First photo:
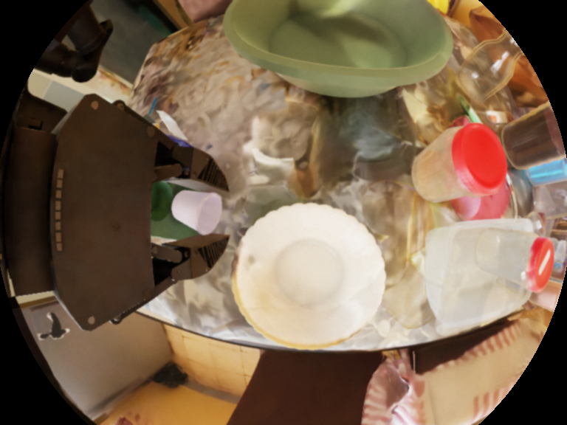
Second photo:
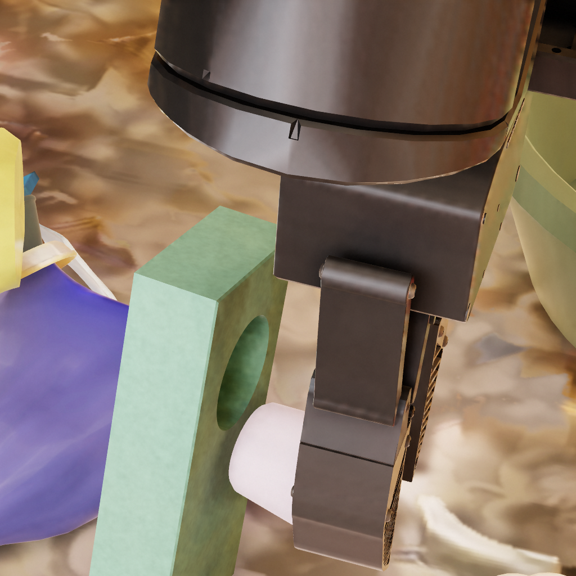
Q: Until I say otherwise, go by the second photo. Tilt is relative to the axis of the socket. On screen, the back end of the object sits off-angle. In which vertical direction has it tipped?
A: Down
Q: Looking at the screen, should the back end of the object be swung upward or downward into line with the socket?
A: upward
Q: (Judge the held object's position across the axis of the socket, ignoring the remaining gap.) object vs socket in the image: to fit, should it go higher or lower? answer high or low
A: high
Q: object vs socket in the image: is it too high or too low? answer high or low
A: low
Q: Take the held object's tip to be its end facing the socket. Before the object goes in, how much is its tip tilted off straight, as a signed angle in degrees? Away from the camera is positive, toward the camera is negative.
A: +4°
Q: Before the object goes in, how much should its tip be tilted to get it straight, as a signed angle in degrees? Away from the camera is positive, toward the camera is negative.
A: -4°
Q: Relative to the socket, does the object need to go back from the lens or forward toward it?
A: Forward toward the lens, 16 mm.
